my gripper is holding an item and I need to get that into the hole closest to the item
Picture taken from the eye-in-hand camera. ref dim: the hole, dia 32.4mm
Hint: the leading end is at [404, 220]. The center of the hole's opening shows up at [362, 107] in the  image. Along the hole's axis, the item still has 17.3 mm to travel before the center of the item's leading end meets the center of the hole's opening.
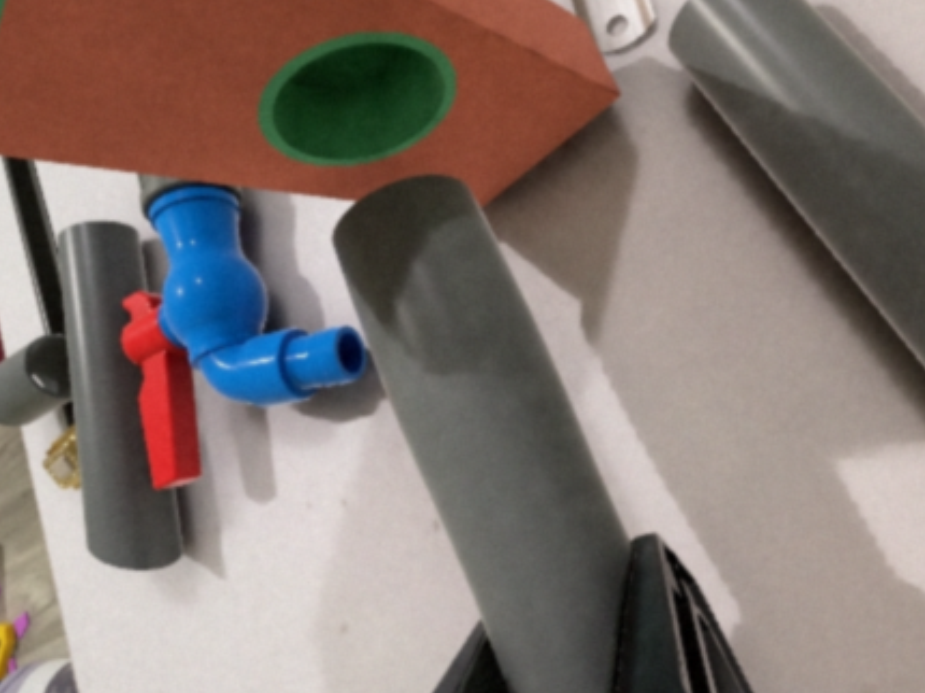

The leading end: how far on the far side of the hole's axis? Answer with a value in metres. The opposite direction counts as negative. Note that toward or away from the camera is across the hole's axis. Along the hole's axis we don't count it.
0.0155
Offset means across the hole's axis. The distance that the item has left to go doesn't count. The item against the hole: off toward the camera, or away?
away
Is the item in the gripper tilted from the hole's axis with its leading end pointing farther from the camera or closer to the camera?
farther
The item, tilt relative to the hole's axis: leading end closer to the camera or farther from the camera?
farther
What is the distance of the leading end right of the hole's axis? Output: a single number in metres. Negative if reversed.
0.0005
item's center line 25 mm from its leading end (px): [449, 327]
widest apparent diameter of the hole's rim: 176 px
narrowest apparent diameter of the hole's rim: 111 px
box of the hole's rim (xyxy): [273, 43, 444, 159]
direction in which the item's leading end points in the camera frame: [-0.40, -0.85, 0.34]
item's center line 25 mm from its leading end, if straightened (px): [442, 332]
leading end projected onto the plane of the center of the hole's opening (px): [380, 151]
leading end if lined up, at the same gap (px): [389, 185]
